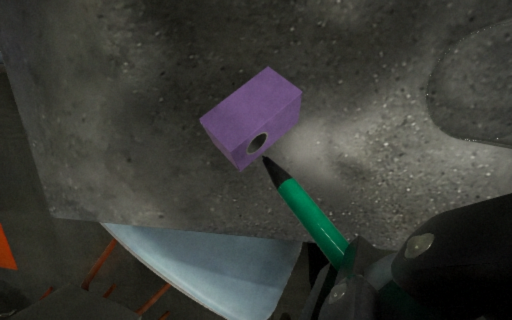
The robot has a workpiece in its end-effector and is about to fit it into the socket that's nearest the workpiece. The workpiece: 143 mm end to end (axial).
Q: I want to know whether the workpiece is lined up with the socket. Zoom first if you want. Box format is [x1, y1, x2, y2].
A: [200, 100, 300, 200]
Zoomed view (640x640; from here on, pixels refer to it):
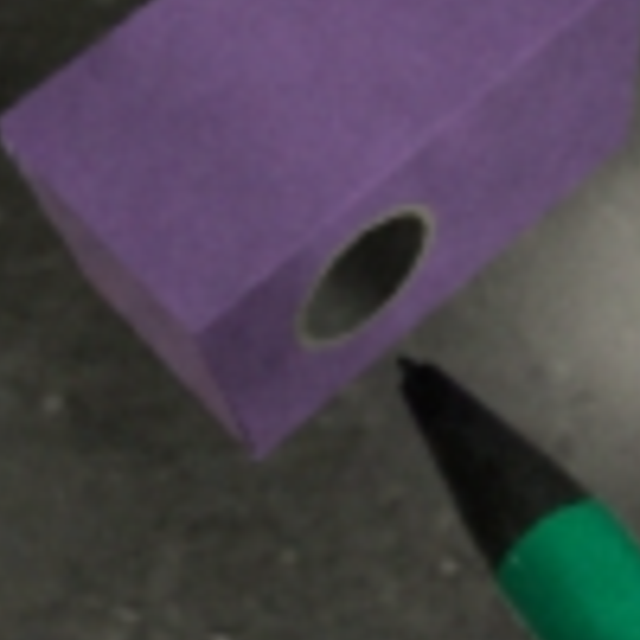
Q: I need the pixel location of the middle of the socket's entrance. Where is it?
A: (365, 278)
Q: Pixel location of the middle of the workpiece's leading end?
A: (402, 359)
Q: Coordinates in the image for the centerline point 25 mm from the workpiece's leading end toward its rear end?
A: (562, 559)
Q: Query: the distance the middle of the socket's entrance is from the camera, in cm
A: 12.2 cm
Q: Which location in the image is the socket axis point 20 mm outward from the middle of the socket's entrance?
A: (521, 426)
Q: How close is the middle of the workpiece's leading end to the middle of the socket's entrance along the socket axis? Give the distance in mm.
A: 8.0 mm
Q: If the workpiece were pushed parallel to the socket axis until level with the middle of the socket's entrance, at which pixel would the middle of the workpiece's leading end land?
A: (342, 300)
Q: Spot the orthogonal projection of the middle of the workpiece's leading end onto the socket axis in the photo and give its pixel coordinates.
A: (426, 335)
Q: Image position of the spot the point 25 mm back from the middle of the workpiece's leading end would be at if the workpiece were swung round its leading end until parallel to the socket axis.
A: (608, 559)
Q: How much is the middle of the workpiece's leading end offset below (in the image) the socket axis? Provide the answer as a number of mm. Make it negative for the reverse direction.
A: 2.9
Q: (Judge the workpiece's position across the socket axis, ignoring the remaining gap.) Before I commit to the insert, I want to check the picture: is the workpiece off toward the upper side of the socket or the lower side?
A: It's off toward the lower side in the picture.
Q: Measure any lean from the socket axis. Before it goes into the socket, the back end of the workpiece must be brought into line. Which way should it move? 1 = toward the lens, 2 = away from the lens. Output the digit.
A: 2
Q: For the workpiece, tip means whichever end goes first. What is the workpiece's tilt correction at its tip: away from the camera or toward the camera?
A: The tip needs 18° toward the camera.
